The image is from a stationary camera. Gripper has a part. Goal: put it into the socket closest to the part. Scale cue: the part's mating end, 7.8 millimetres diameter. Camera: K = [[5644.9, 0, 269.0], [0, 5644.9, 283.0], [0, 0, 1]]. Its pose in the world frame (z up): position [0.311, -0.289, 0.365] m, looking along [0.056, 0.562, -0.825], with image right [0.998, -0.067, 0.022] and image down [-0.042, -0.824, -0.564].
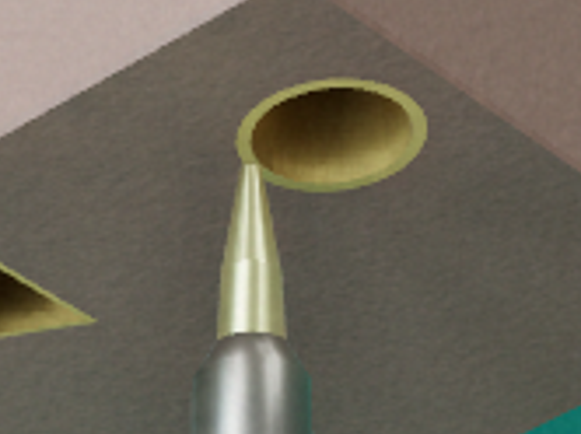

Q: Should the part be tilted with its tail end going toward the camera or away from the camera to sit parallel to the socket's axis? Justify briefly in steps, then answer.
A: Leading end at (250, 162)
10 mm back along its center line: (251, 297)
If it were straight, that would be at (262, 288)
The difference has a component of 9.1 px away from the camera
At about 8.64 px/mm, that's 9.1 / 8.64 = 1.1 mm
Its tail end leans asin(1.1 / 10) = 6° that way, so its leading end points toward the camera
=> toward
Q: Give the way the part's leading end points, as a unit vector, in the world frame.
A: [0.06, 0.99, 0.11]
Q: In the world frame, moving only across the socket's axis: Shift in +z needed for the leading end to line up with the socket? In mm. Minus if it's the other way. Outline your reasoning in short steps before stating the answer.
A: Move right ≈ 5.5 mm, along [1.00, 0.01, 0.09]
Move away from the camera ≈ 2.7 mm, along [0.09, 0.00, -1.00]
z: 5.5 × 0.09 + 2.7 × -1.0 = -2.2 mm
=> -2.2
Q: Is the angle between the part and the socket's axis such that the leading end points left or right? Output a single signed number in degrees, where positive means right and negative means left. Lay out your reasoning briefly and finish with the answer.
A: Leading end at (250, 162)
10 mm back along its center line: (251, 297)
If it were straight, that would be at (262, 288)
The difference has a component of 12.6 px left
At about 15.43 px/mm, that's 12.6 / 15.43 = 0.8 mm
Its tail end leans asin(0.8 / 10) = 5° that way, so its leading end points right
=> 5
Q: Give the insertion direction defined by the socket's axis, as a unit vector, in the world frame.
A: [-0.01, 1.00, 0.00]
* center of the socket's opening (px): (331, 136)
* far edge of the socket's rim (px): (336, 182)
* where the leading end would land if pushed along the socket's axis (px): (246, 120)
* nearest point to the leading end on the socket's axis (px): (336, 177)
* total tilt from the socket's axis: 8°
